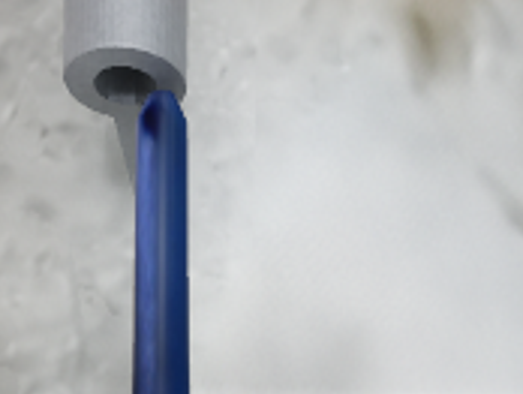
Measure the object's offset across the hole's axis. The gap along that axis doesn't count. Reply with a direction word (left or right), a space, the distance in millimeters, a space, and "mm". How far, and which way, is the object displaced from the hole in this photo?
right 6.9 mm
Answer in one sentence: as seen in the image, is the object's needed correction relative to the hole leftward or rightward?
Its needed correction is leftward.
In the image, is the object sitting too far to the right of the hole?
Yes
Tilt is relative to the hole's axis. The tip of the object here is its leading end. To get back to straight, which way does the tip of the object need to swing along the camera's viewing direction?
Away from the camera
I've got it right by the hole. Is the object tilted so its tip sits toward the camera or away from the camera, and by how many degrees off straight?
Tip toward the camera, 13°
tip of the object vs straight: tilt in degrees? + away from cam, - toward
-13°
